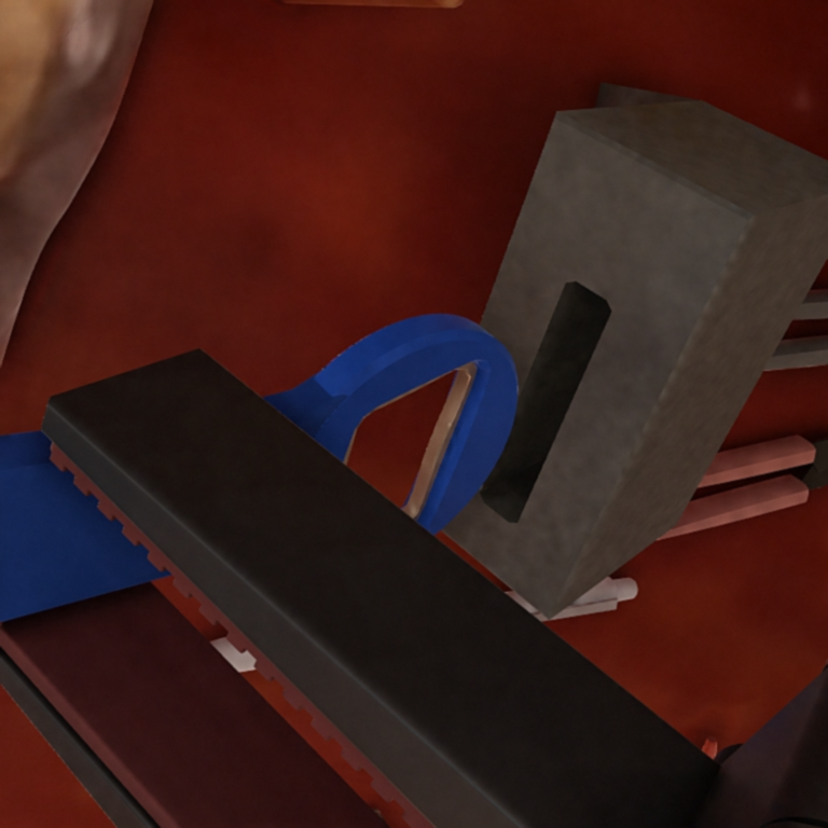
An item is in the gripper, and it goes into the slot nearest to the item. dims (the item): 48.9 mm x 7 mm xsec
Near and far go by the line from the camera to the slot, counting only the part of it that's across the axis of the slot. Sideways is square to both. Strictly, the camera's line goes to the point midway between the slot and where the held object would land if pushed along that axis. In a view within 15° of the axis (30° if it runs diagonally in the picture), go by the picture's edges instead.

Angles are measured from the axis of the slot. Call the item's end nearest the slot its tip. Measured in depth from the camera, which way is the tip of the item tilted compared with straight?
Toward the camera
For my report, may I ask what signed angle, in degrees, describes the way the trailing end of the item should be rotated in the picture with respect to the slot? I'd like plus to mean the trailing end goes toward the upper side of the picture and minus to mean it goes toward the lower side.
-9°
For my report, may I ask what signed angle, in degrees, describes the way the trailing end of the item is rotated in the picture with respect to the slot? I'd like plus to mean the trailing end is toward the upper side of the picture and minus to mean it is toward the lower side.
+9°
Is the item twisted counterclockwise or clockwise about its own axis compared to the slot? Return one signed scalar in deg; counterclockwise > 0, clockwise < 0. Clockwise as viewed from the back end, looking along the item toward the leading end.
1
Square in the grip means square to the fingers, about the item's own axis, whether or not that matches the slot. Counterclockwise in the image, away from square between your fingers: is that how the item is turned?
Yes
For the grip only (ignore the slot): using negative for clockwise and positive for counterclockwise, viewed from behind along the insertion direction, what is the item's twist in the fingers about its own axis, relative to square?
8°
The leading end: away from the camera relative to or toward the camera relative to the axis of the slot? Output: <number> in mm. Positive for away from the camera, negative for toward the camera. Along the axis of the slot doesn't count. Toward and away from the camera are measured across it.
0.0
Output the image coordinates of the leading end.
(497, 431)
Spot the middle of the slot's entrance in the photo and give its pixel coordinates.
(540, 410)
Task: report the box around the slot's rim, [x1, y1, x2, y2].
[477, 276, 614, 527]
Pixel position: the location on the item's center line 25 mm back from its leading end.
(391, 452)
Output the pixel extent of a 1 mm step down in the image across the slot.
5.3
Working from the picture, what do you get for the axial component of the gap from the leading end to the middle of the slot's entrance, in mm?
13.8
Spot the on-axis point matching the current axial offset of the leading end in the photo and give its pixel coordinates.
(496, 430)
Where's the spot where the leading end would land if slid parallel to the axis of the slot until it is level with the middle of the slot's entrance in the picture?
(540, 411)
